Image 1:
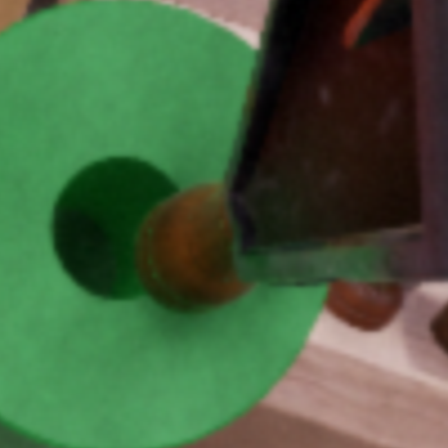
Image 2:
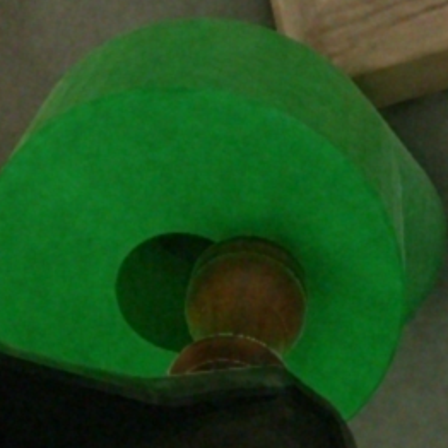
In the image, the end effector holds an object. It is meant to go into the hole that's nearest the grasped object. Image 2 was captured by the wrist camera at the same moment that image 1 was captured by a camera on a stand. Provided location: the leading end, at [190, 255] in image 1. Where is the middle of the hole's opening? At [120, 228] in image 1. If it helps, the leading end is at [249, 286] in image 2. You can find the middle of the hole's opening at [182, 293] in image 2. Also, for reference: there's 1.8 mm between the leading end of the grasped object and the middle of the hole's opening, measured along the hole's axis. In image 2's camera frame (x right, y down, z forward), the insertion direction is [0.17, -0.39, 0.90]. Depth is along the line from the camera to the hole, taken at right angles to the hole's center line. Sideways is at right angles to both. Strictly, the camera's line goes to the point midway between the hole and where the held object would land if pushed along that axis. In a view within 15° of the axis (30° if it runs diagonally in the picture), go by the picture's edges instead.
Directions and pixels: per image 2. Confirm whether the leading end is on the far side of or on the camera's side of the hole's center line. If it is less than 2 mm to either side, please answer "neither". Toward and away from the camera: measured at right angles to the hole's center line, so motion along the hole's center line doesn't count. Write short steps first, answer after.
Image 2: leading end at [249, 286], hole at [182, 293]
Image 1: leading end at [190, 255], hole at [120, 228]
Let g be the gap along the axis, d the offset away from image 2's camera, and s the offset to the right in image 2
s ≈ 9.9 mm
In image 2 it looks -3.8 mm out along the axis: 0.5 g + 0.87 d - 0.04 s = -3.8
In image 1 it looks 6.6 mm out along the axis: 0.4 g - 0.9 d + 0.15 s = 6.6
Solving: g = 1.7 mm, d = -4.9 mm
Answer: camera's side
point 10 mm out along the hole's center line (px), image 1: [145, 212]
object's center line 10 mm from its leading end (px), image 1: [219, 240]
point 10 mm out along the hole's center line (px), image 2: [173, 325]
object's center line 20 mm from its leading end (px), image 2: [237, 354]
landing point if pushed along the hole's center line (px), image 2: [250, 281]
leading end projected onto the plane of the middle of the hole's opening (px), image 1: [185, 257]
